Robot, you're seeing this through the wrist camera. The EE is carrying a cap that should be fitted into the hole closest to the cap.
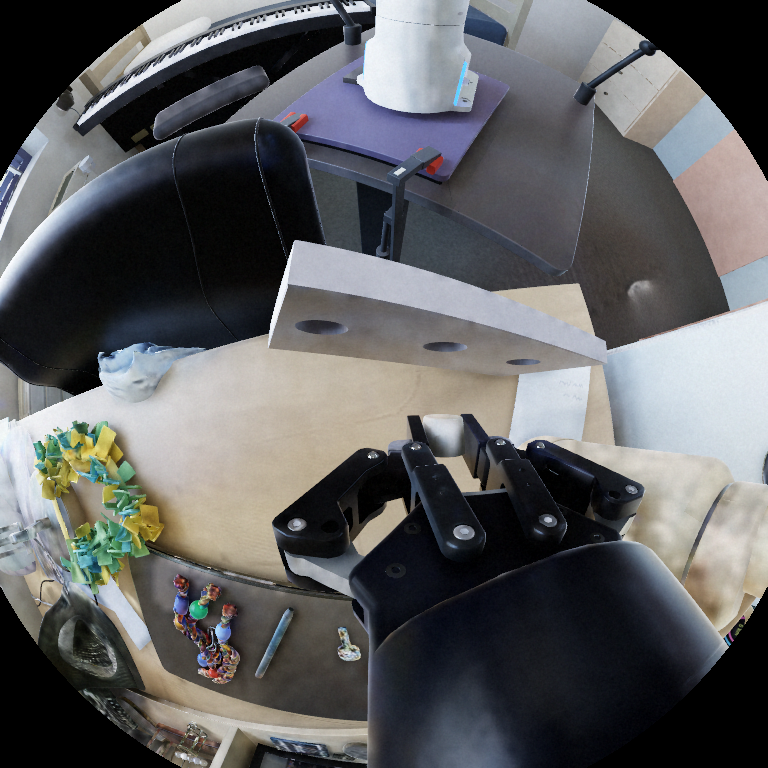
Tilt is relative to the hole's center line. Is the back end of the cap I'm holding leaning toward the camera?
No.
